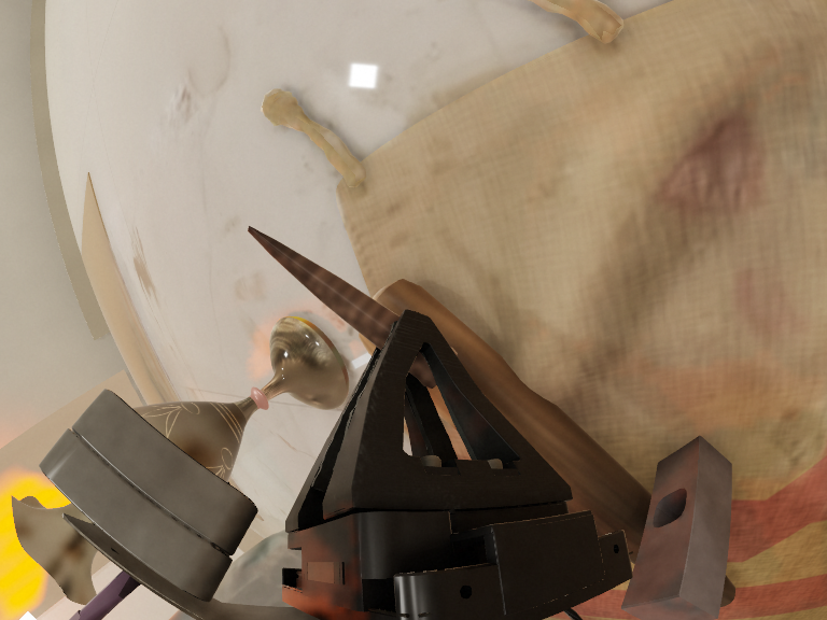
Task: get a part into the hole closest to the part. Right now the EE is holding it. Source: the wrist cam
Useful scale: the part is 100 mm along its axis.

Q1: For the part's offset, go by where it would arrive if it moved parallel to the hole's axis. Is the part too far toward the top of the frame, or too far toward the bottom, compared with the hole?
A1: Too far toward the bottom
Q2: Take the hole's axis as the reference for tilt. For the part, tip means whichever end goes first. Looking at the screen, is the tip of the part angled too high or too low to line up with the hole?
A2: Too high
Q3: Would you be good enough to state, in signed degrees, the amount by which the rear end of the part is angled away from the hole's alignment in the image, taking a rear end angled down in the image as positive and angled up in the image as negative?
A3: +2°
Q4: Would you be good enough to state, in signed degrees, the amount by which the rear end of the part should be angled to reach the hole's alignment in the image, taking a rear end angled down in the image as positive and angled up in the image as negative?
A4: -2°
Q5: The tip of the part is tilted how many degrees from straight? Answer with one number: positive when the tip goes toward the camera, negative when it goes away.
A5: -15°
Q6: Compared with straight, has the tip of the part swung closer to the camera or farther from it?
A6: farther
